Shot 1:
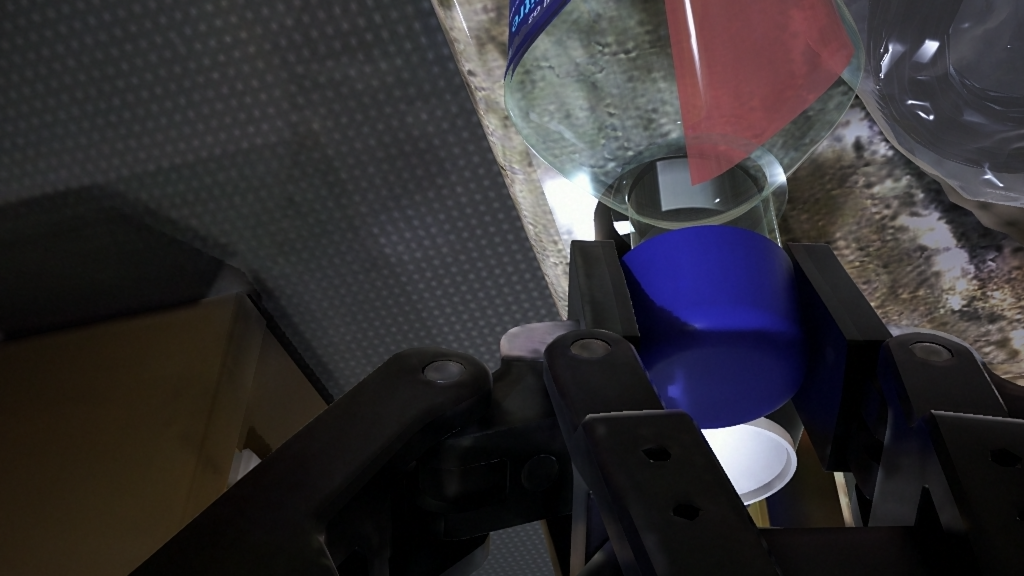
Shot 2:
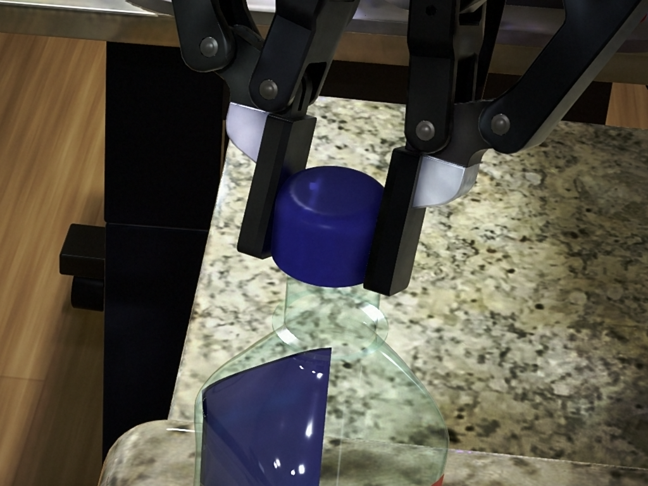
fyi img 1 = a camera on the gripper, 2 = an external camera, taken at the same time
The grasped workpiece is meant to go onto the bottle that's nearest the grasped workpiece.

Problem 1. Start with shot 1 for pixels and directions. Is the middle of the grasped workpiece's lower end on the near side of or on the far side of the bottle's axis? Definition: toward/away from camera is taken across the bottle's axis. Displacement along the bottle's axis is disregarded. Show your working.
Shot 1: leading end at (698, 287), bottle at (707, 260)
Shot 2: leading end at (329, 253), bottle at (334, 280)
Let g be the gap along the axis, d the offset away from shot 1's camera, and s the offset to the right in shot 1
s ≈ -2.1 mm
In shot 1 it looks 4.3 mm out along the axis: 0.75 g + 0.66 d + 0.01 s = 4.3
In shot 2 it looks 7.0 mm out along the axis: 0.82 g - 0.57 d - 0.04 s = 7.0
Solving: g = 7.3 mm, d = -1.7 mm
So: Near side
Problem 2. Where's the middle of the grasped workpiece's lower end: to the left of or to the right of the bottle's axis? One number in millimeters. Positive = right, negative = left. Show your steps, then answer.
Leading end at (698, 287), bottle at (707, 260)
Gap along the axis ≈ 7.2 mm
Pushed straight on, it lands at (693, 255)
Its miss has a component of 12.4 px left
Scale that way ≈ 5.93 px/mm
Offset = 12.4 / 5.93 = 2.1 mm
So: -2.1
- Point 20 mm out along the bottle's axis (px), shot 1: (721, 353)
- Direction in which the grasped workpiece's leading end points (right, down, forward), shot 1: [0.00, -0.77, 0.64]
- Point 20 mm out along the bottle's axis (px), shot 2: (339, 218)
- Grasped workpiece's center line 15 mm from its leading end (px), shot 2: (333, 207)
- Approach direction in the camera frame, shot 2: [-0.07, 0.83, 0.56]
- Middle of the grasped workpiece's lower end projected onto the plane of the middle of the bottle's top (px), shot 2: (327, 276)
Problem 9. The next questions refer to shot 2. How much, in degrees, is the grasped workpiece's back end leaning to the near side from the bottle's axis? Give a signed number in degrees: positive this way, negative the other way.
1
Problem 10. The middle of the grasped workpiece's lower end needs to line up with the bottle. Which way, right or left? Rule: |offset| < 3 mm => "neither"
neither
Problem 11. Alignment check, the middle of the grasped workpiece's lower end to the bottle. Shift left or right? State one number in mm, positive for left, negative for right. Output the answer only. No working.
-2.0
